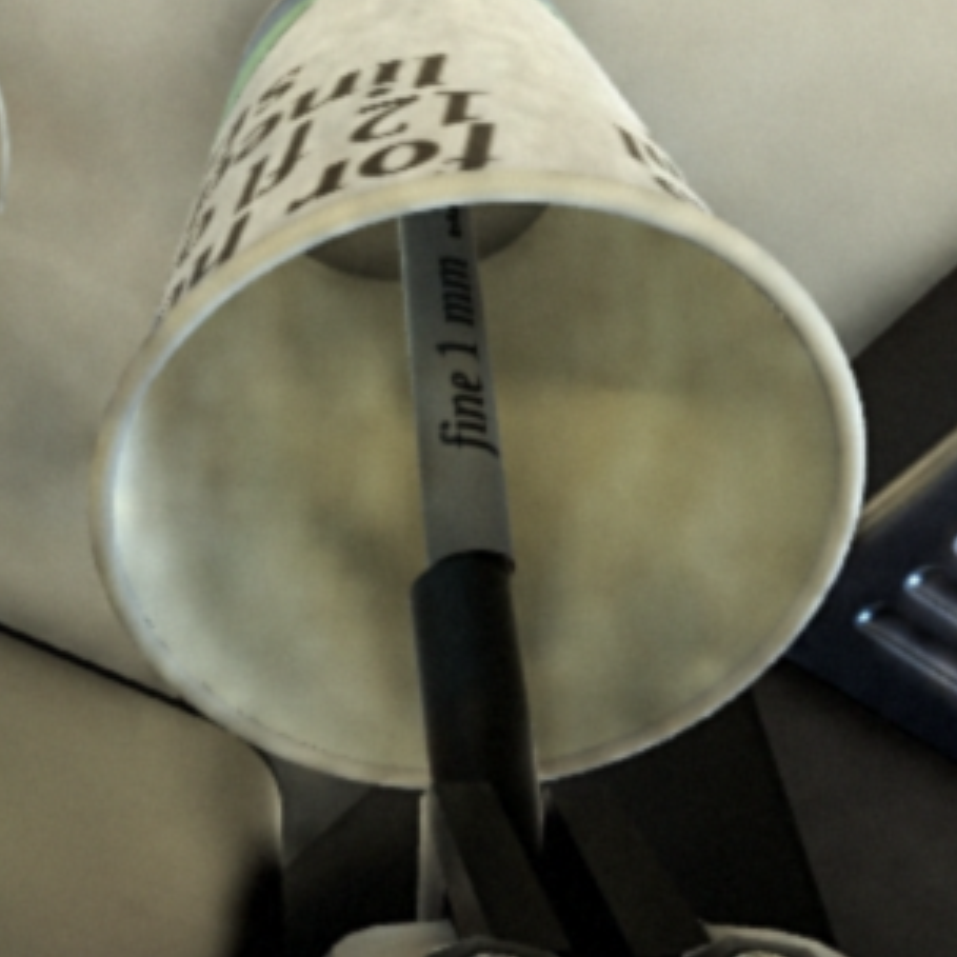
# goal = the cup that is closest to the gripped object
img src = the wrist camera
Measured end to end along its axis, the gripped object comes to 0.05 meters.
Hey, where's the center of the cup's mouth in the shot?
[466, 532]

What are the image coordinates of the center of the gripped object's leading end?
[459, 593]

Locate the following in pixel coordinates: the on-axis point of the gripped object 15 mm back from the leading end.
[473, 693]

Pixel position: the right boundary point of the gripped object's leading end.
[511, 586]

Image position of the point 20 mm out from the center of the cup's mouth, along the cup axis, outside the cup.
[484, 645]

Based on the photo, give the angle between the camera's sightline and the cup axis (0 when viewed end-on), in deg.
38

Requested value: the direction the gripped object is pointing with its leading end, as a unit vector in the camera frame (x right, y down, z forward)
[0.02, -0.75, 0.66]

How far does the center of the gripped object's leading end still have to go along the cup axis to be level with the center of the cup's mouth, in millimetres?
4.1 mm

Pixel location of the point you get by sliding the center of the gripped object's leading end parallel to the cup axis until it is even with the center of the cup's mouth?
[456, 571]

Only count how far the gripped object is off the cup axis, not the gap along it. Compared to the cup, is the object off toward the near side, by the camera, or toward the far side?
Toward the far side, 5.7 mm.

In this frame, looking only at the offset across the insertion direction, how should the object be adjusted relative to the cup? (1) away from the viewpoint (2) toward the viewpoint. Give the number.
2

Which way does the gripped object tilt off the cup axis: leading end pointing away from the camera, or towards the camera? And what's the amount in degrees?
8 degrees towards

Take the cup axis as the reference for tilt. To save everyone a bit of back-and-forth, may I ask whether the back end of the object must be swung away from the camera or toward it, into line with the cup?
Toward

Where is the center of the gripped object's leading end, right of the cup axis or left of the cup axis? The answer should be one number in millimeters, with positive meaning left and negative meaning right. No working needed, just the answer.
1.8
